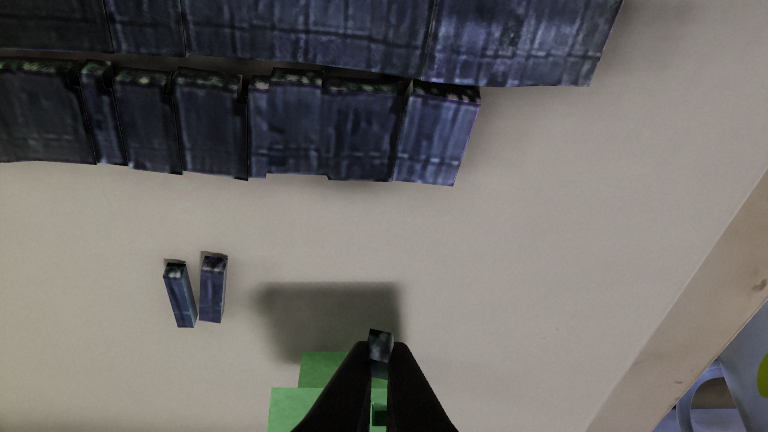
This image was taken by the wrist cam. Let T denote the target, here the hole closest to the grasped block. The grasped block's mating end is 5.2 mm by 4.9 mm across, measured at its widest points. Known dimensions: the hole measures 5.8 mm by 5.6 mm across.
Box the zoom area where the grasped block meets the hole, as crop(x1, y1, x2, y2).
crop(300, 262, 470, 432)
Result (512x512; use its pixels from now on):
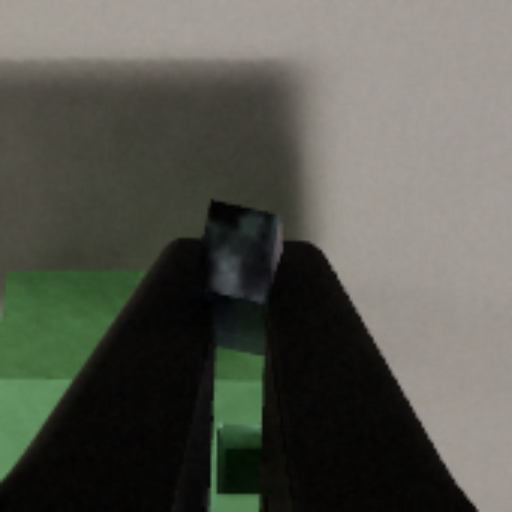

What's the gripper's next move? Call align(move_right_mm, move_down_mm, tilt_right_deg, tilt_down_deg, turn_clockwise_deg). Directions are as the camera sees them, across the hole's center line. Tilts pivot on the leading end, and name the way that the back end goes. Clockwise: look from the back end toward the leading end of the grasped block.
align(-0.8, 4.0, 1, -5, -11)

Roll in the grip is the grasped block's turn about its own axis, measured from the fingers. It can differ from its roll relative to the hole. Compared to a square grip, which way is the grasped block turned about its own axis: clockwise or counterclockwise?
Clockwise

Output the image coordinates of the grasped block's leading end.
(242, 313)

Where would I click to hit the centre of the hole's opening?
(251, 459)

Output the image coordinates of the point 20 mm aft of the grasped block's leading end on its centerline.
(218, 257)

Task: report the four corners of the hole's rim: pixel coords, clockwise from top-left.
(217, 424), (287, 424), (286, 495), (215, 494)

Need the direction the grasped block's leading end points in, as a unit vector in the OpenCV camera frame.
[0.06, 0.39, 0.92]

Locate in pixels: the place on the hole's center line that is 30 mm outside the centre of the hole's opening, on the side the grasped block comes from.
(232, 383)

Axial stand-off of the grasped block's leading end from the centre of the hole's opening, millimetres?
Can't tell exactly when looking along the axis: roughly 27 to 43 mm. A look from the side would help.

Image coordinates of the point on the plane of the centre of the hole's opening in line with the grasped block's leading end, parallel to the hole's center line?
(261, 409)

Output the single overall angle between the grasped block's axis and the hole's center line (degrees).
5°
